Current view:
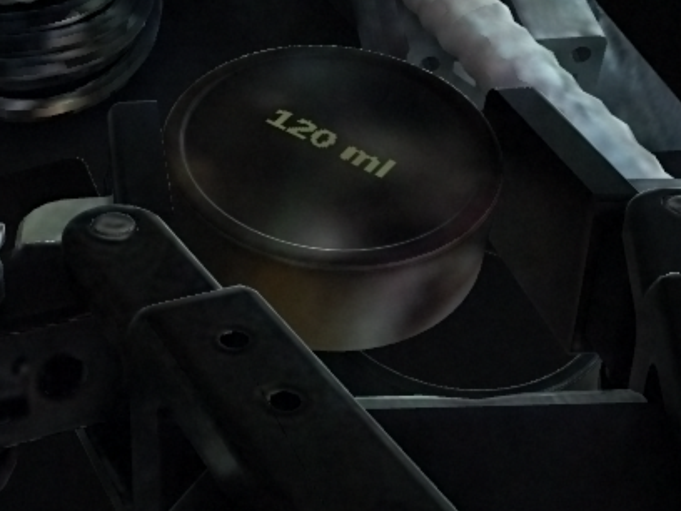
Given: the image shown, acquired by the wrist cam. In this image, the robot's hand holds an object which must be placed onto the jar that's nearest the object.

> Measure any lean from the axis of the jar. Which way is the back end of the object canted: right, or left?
It's canted right.
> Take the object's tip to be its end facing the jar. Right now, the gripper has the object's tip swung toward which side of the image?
Left
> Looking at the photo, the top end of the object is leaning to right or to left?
right
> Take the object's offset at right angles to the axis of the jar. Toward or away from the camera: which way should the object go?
Toward the camera
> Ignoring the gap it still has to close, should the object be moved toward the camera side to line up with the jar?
Yes
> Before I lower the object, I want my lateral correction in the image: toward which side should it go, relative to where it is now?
The right.
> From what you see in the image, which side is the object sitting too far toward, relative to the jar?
The left
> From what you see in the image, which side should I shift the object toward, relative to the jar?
The right
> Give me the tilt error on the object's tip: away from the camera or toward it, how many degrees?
Toward the camera, 2°
